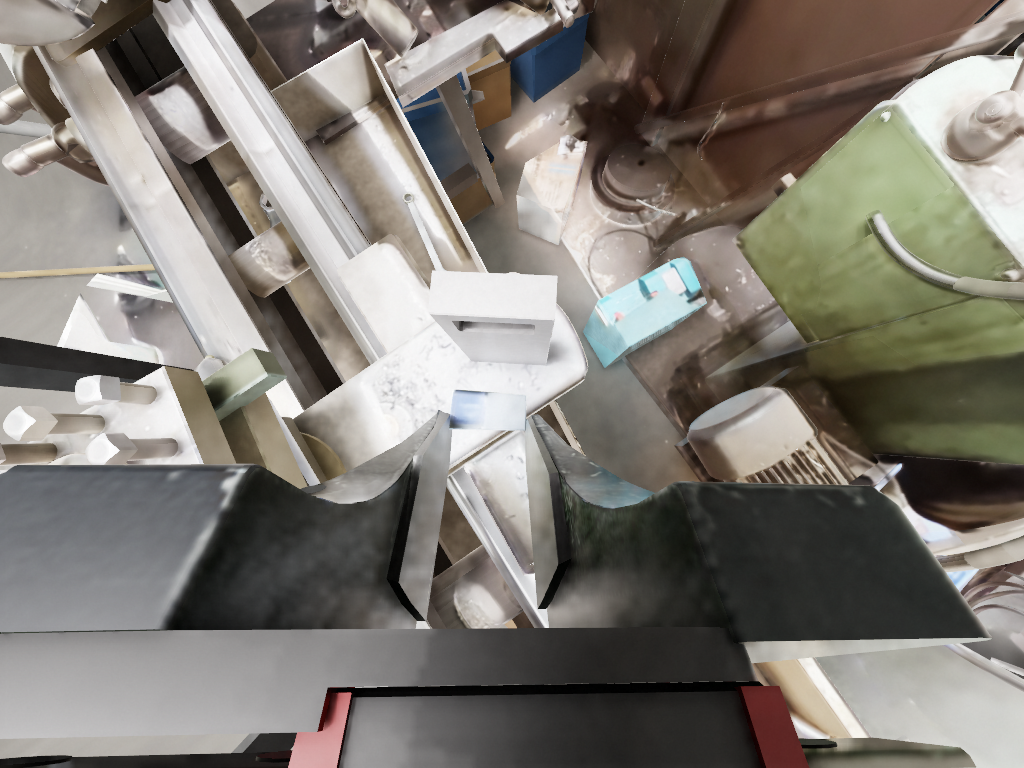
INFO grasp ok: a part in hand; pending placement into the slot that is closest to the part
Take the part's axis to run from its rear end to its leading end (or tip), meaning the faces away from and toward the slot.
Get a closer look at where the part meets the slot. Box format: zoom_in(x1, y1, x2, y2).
zoom_in(430, 280, 600, 450)
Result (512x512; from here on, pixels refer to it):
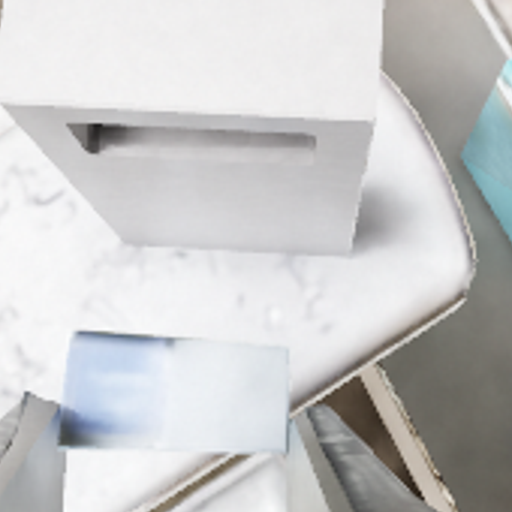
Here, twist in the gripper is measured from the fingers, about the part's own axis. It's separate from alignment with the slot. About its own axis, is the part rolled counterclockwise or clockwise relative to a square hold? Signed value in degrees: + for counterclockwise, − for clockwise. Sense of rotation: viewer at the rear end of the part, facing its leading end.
-1
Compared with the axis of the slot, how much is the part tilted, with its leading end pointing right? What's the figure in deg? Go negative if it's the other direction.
0
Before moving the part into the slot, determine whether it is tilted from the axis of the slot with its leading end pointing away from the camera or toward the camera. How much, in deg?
Toward, 2 degrees
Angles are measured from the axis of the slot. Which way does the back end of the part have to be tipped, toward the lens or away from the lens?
Toward the lens
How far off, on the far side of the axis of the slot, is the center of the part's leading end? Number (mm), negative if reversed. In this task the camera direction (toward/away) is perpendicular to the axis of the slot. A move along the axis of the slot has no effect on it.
11.3
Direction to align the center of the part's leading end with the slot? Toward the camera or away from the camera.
Toward
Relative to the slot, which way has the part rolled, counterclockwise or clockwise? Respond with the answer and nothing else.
Clockwise
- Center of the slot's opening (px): x=195, y=144
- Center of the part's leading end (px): x=180, y=339
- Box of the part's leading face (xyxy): [67, 327, 293, 350]
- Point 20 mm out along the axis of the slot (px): x=183, y=302
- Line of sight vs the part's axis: 86 degrees
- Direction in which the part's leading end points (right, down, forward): [0.07, -0.99, 0.09]
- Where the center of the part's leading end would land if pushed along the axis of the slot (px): x=192, y=166
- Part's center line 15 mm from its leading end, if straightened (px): x=171, y=452
